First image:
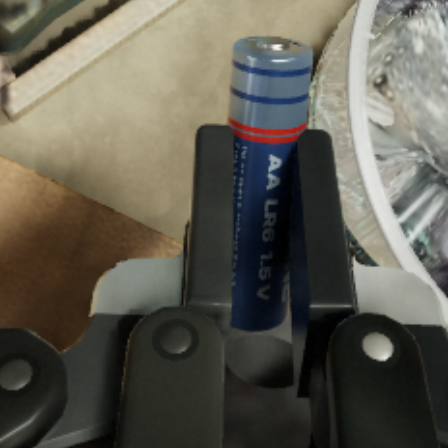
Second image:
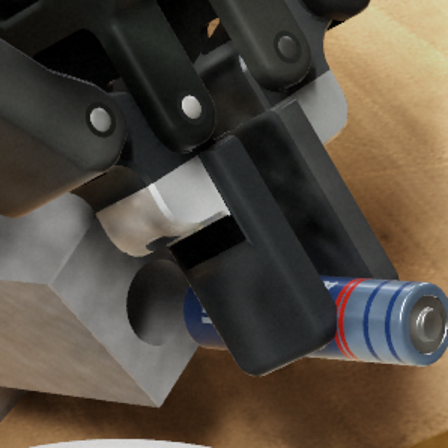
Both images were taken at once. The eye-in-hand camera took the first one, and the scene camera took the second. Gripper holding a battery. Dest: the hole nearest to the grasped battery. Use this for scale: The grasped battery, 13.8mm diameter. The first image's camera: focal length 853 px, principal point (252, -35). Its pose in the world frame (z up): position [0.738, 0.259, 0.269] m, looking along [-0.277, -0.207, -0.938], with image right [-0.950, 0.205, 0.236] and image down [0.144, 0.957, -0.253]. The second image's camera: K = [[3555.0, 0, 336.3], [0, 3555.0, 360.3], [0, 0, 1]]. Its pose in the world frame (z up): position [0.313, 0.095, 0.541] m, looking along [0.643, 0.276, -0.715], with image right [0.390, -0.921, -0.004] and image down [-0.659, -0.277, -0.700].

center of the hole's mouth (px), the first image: (266, 360)
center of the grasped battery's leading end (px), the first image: (250, 310)
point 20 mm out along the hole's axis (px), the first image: (283, 257)
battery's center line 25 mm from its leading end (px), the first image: (261, 179)
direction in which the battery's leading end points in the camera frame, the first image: [-0.08, 0.98, 0.17]
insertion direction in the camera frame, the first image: [-0.14, 0.98, 0.17]
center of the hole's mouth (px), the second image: (158, 302)
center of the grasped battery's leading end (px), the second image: (208, 308)
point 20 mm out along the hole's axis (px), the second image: (238, 310)
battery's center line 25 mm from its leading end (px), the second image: (317, 316)
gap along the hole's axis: 7.8 mm
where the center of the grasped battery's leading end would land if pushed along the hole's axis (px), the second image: (178, 305)
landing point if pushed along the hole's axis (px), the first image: (244, 349)
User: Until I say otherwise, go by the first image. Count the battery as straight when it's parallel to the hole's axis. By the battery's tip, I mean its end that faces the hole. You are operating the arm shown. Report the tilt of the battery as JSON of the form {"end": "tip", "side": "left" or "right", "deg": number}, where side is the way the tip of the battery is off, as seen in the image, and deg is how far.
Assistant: {"end": "tip", "side": "right", "deg": 3.6}
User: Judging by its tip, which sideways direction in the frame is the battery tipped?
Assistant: Right
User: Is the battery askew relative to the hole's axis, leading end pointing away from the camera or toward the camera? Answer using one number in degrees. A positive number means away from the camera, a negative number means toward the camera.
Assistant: 0.0
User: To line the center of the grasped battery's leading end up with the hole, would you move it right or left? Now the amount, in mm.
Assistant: right, 4.3 mm
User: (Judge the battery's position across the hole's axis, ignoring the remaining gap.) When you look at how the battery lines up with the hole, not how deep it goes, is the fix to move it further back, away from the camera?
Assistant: No
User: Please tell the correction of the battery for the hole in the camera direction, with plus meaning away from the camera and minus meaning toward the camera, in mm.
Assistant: -1.8 mm
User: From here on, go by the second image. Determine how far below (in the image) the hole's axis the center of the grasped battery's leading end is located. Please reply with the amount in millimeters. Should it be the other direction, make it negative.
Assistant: 0.1
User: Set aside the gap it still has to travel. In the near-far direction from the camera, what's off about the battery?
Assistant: It's too far from the camera.
